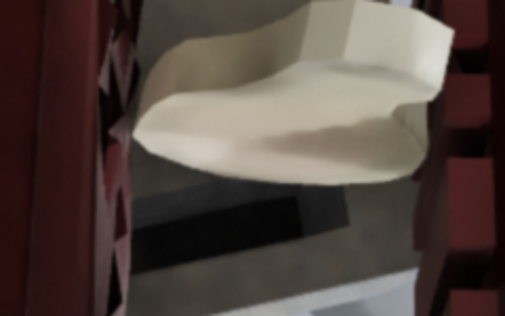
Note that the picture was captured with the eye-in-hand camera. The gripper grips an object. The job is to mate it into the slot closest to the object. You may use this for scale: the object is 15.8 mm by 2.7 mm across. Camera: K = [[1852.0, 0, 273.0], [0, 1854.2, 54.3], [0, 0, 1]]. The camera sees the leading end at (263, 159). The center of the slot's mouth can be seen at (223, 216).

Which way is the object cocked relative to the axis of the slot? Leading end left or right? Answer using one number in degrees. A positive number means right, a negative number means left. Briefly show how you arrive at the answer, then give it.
Leading end at (263, 159)
30 mm back along its center line: (345, 53)
If it were straight, that would be at (350, 55)
The difference has a component of 5.2 px left
At about 22.49 px/mm, that's 5.2 / 22.49 = 0.2 mm
Its rear end leans asin(0.2 / 30) = 0° that way
Final answer: 0
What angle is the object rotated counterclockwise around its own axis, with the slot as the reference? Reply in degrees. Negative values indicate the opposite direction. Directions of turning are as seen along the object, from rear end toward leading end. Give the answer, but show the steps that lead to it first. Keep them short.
Across its leading end, its midline runs from (200, 151) to (326, 167)
Matched to the slot, that would run from (202, 173) to (324, 146)
So it's rolled about 19° clockwise
Final answer: -19
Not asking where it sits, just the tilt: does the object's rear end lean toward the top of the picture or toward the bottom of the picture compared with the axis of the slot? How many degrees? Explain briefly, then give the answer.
Leading end at (263, 159)
30 mm back along its center line: (345, 53)
If it were straight, that would be at (350, 55)
The difference has a component of 2.4 px toward the top of the picture
At about 22.33 px/mm, that's 2.4 / 22.33 = 0.1 mm
Its rear end leans asin(0.1 / 30) = 0° that way
Final answer: 0°
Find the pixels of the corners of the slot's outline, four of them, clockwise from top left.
(90, 207), (336, 154), (354, 226), (106, 281)
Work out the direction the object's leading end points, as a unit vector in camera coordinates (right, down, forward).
[-0.12, 0.21, 0.97]
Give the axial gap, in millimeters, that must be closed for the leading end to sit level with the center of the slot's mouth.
Can't tell exactly from nearly end-on: roughly 23 to 37 mm. A look from the side would help.
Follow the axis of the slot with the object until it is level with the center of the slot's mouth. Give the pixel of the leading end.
(219, 212)
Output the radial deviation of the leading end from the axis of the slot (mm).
0.4 mm
